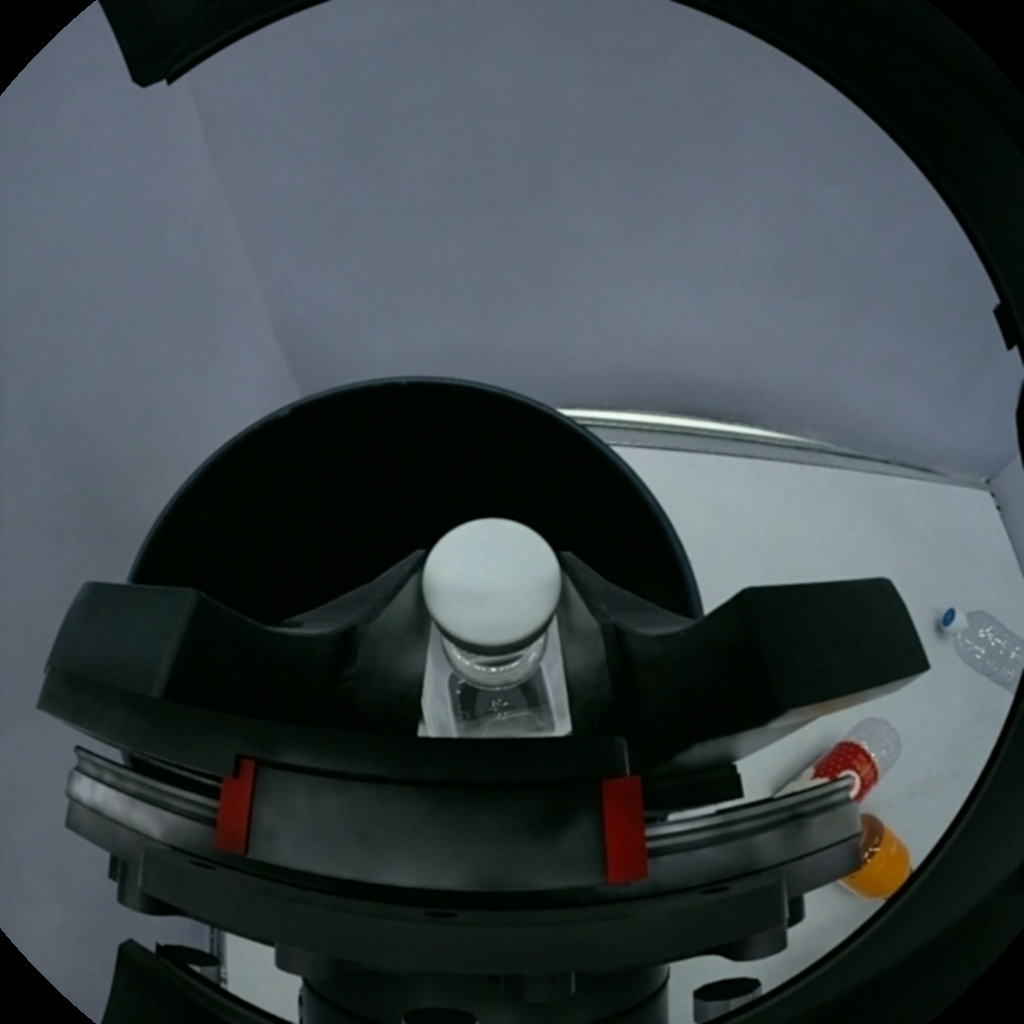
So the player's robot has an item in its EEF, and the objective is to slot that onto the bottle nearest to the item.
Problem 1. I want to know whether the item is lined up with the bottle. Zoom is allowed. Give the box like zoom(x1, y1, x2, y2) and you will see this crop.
zoom(330, 520, 550, 740)
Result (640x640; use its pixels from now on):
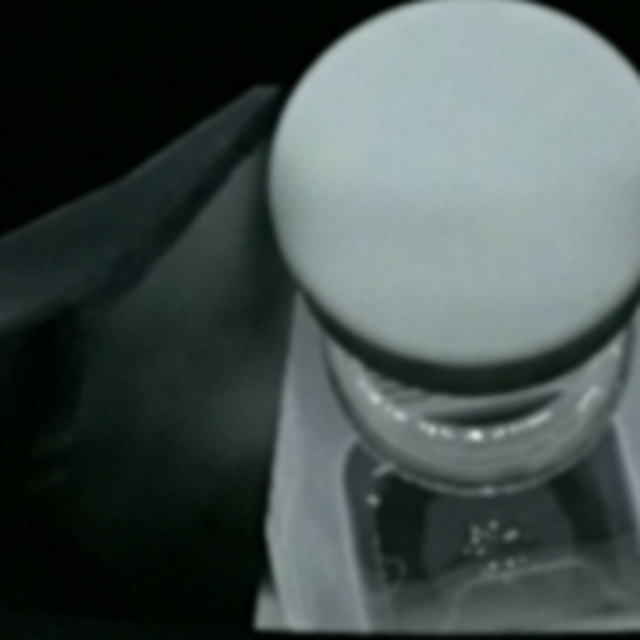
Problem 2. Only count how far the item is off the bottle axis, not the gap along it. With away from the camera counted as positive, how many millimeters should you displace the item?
-1.5 mm
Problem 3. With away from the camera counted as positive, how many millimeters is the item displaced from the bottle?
1.5 mm
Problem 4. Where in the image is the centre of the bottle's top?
(473, 299)
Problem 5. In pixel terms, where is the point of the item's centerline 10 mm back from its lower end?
(470, 176)
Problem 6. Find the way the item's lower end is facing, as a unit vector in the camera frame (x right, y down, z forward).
[-0.01, 0.53, 0.85]
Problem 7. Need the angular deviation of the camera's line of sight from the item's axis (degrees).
22
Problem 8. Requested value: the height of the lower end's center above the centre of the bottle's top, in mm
23.6
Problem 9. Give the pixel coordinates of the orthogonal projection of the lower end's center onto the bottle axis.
(466, 228)
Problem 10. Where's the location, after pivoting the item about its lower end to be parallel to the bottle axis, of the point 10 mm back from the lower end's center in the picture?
(470, 176)
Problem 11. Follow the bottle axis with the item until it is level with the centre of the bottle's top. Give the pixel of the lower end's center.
(479, 286)
